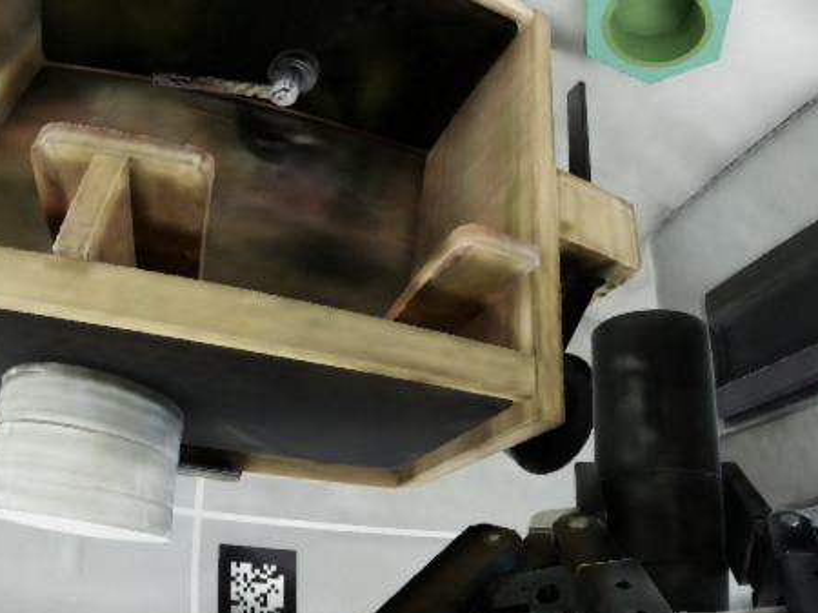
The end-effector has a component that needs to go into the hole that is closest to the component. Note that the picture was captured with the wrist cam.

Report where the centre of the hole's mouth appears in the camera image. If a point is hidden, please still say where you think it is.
(657, 26)
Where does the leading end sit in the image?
(649, 334)
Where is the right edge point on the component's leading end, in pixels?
(708, 329)
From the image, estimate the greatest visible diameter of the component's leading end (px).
118 px
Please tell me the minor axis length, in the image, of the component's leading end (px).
47 px
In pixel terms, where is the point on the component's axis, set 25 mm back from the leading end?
(654, 410)
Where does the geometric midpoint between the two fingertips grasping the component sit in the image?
(652, 489)
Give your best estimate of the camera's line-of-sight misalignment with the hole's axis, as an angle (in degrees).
32°
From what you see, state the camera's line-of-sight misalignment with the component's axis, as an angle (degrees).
67°
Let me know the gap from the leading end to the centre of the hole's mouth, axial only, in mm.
135.3 mm
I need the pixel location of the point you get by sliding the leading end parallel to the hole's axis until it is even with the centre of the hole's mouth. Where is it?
(614, 73)
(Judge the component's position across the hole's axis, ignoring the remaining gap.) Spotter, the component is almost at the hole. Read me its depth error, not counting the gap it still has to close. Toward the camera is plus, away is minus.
-22.4 mm
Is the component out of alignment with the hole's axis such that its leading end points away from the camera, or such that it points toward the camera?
toward
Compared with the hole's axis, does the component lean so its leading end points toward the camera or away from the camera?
toward
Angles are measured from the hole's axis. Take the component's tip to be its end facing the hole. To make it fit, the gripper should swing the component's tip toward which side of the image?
Left
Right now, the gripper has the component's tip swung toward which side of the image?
Right
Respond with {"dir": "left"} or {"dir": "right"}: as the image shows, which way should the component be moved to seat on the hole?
{"dir": "right"}
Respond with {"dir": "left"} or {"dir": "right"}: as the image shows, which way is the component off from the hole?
{"dir": "left"}
